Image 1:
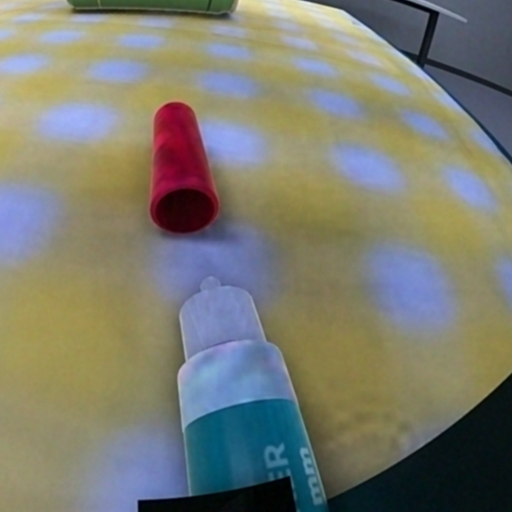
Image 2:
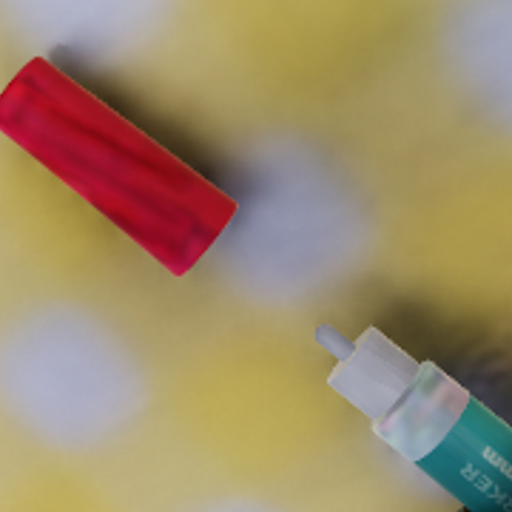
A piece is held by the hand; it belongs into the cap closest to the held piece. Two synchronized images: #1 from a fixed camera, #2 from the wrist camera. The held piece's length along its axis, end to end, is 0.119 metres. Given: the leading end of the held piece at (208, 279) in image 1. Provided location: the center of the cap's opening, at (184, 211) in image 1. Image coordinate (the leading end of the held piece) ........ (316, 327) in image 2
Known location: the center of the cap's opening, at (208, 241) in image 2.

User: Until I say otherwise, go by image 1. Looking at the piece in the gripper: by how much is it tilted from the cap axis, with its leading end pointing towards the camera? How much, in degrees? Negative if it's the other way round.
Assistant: -7
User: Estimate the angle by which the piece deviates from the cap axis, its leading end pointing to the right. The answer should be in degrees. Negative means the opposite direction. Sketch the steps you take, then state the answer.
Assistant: Leading end at (208, 279)
30 mm back along its center line: (246, 440)
If it were straight, that would be at (227, 448)
The difference has a component of 17.9 px to the right
At about 7.57 px/mm, that's 17.9 / 7.57 = 2.4 mm
Its back end leans asin(2.4 / 30) = 5° that way, so its leading end points to the left
Answer: -5
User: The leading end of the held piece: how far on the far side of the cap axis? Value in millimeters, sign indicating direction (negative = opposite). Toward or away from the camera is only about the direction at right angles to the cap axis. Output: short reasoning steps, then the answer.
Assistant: Image 1: leading end at (208, 279), cap at (184, 211)
Image 2: leading end at (316, 327), cap at (208, 241)
Let g be the gap along the axis, d the offset away from image 1's camera, and s the offset to the right in image 1
s ≈ 3.2 mm
In image 1 it looks 12.7 mm out along the axis: 0.69 g + 0.72 d - 0.02 s = 12.7
In image 2 it looks 23.3 mm out along the axis: 1.0 g - 0.07 d + 0.06 s = 23.3
Solving: g = 22.8 mm, d = -4.1 mm
Answer: -4.1
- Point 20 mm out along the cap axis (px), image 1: (192, 281)
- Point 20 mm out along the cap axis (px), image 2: (298, 312)
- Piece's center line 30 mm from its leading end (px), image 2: (451, 436)
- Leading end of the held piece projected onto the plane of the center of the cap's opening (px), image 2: (210, 243)
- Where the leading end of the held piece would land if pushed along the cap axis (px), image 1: (196, 195)
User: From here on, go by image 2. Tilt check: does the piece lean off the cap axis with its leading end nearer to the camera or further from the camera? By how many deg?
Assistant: Further, 8°
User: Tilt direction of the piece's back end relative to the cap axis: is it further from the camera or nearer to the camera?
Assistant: Nearer
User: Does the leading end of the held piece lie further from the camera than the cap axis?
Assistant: No
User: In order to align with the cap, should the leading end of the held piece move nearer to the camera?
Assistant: No
